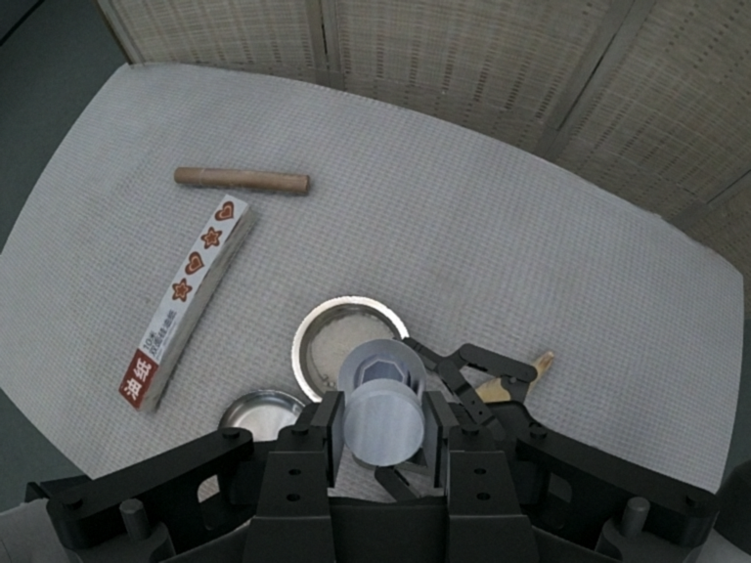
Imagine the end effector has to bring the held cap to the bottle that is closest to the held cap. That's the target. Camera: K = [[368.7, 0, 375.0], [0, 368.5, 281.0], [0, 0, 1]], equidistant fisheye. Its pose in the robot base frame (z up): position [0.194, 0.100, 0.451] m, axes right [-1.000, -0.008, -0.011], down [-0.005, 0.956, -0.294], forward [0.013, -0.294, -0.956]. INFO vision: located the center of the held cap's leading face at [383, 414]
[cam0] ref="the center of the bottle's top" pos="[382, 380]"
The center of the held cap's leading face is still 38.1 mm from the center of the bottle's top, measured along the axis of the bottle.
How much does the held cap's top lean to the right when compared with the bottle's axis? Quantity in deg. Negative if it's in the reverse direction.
0
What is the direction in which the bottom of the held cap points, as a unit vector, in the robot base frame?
[0.00, -0.31, -0.95]
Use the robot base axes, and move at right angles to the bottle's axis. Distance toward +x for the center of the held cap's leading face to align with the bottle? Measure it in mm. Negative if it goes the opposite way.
0
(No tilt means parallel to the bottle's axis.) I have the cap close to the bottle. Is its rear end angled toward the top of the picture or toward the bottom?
Bottom
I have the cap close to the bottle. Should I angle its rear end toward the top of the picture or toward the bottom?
Top
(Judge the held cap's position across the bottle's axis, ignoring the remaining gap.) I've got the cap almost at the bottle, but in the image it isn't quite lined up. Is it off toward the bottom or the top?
bottom
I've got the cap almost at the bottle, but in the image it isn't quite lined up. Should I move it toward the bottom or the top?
top
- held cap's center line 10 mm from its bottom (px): [383, 424]
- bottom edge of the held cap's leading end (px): [383, 448]
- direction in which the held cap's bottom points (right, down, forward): [0.02, -0.02, 1.00]
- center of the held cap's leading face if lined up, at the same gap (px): [383, 377]
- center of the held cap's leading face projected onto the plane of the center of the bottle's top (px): [382, 410]
